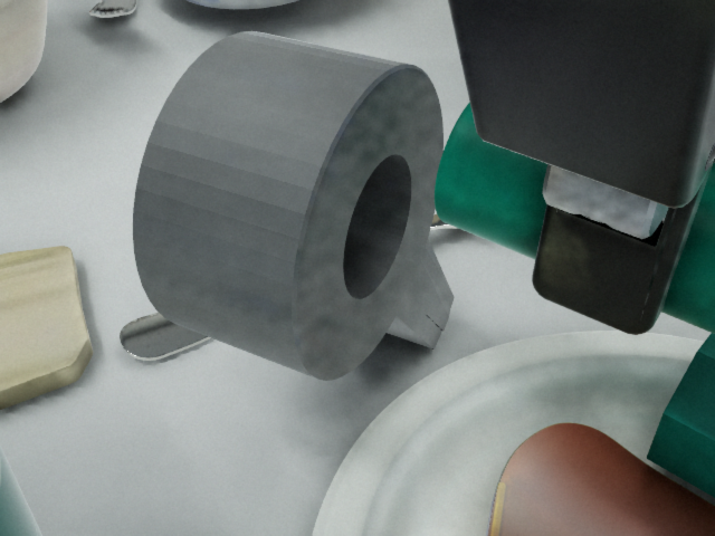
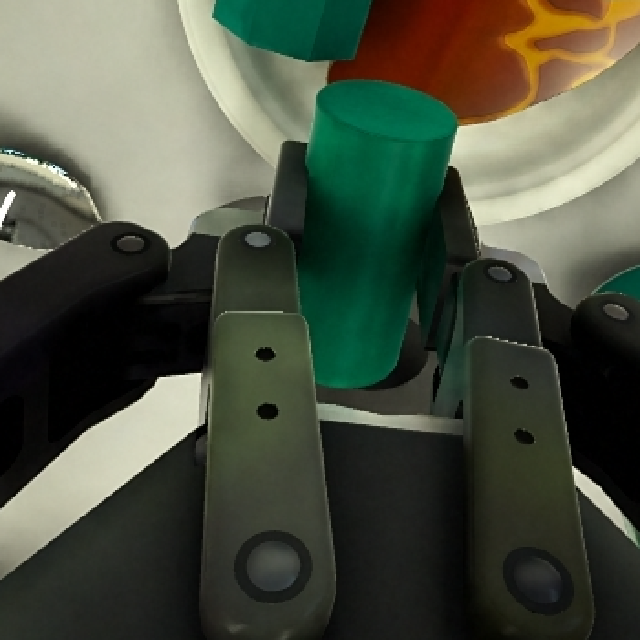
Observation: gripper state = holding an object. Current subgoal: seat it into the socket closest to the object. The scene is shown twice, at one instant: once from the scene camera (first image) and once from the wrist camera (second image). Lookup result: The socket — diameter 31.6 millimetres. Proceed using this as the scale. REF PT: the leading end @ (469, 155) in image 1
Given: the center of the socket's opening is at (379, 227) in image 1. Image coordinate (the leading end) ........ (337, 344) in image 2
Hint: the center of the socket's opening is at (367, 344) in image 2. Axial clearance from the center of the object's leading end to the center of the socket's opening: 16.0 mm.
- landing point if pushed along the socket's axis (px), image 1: (396, 136)

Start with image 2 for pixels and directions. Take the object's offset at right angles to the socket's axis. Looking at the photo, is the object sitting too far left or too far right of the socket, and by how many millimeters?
Too far left, 7.3 mm

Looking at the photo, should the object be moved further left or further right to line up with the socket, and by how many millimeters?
Further right, 7.3 mm

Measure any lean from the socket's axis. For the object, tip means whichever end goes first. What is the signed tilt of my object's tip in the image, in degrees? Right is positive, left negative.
-6°

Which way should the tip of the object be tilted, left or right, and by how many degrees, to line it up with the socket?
Right, 6 degrees
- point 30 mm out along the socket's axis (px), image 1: (514, 268)

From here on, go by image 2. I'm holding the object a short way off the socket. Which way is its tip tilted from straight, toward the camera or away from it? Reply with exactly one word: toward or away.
toward
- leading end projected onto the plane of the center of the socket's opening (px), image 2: (333, 395)
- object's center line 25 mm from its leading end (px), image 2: (356, 253)
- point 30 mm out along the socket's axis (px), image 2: (377, 249)

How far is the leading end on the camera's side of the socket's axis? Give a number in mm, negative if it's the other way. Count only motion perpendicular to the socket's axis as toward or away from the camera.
+18.1

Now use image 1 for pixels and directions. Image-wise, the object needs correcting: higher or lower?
Lower

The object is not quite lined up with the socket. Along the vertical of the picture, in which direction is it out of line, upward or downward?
Upward

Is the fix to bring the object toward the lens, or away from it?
Away from the lens, 4.2 mm.
